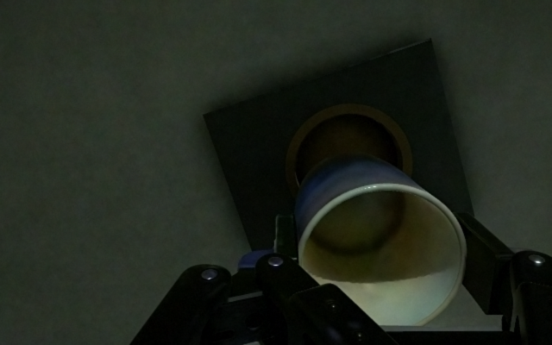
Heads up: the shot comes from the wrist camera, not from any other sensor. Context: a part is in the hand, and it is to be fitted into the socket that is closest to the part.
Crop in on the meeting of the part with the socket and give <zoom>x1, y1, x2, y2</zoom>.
<zoom>250, 20, 490, 260</zoom>
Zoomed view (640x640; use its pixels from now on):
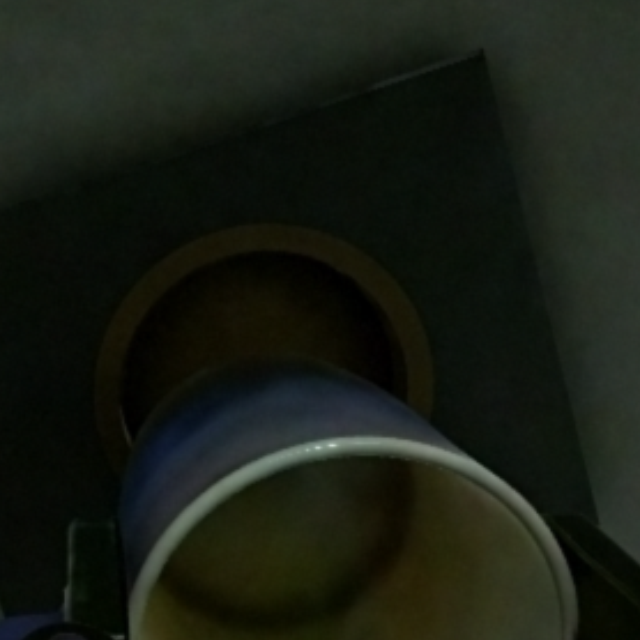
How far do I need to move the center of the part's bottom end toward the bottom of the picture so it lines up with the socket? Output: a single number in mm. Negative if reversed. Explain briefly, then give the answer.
Leading end at (263, 486), socket at (262, 394)
Gap along the axis ≈ 27.8 mm
Pushed straight in, it lands at (246, 451)
Its miss has a component of 56.5 px toward the bottom of the picture
Scale that way ≈ 4.52 px/mm
Offset = 56.5 / 4.52 = 12.5 mm
Answer: -12.5
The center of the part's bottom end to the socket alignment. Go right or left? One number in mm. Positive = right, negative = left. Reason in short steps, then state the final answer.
Leading end at (263, 486), socket at (262, 394)
Gap along the axis ≈ 27.8 mm
Pushed straight in, it lands at (246, 451)
Its miss has a component of 14.4 px left
Scale that way ≈ 4.65 px/mm
Offset = 14.4 / 4.65 = 3.1 mm
Answer: 3.1
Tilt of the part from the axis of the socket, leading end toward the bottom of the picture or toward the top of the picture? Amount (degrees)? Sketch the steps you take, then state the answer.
Leading end at (263, 486)
50 mm back along its center line: (322, 603)
If it were straight, that would be at (310, 580)
The difference has a component of 23.3 px toward the bottom of the picture
At about 6.4 px/mm, that's 23.3 / 6.4 = 3.6 mm
Its rear end leans asin(3.6 / 50) = 4° that way, so its leading end points toward the top of the picture
Answer: 4° up
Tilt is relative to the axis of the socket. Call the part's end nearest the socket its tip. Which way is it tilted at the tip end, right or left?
left
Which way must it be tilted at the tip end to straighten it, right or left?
right
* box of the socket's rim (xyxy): [119, 250, 407, 531]
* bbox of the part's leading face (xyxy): [124, 350, 404, 613]
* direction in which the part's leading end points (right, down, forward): [0.00, -0.28, 0.96]
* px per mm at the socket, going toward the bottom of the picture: 4.6
